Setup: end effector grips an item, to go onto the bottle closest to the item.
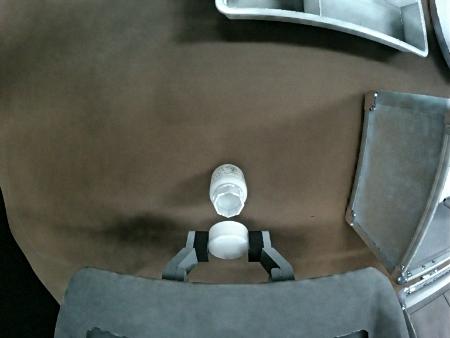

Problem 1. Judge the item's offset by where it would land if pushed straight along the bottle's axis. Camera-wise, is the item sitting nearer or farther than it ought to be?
farther
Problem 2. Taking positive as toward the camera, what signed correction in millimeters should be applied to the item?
+15.7 mm
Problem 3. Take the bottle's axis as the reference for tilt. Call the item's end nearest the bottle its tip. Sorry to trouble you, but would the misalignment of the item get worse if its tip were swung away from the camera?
No
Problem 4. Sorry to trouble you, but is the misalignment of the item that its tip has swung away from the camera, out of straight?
No
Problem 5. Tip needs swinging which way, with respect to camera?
Away from the camera.
